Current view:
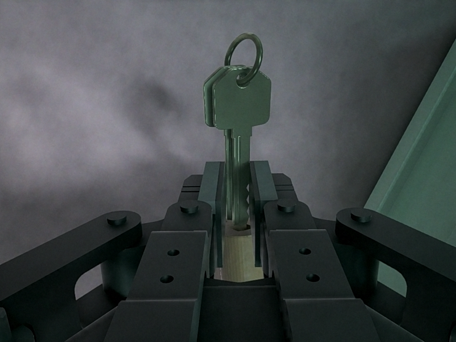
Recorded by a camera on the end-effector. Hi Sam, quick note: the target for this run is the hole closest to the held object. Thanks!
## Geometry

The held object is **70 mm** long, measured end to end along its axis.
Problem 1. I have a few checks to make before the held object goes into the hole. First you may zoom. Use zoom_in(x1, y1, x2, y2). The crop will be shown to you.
zoom_in(180, 150, 290, 260)
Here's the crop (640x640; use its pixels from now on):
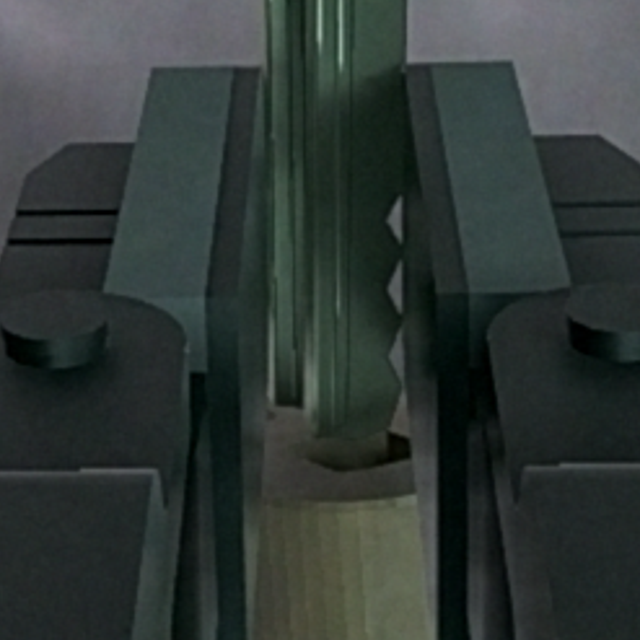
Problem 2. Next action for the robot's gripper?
Tilt the held object's tail end 3.7 degrees left and 14.5 degrees away from the camera, pivoting on its leading end. Move the held object 1.8 mm right. Then slide it straight in.
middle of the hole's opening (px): (359, 449)
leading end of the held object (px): (330, 420)
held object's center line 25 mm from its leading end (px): (329, 80)
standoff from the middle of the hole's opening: 2.1 mm
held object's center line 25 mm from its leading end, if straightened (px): (302, 50)
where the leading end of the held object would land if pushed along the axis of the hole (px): (332, 450)
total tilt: 15.0 degrees
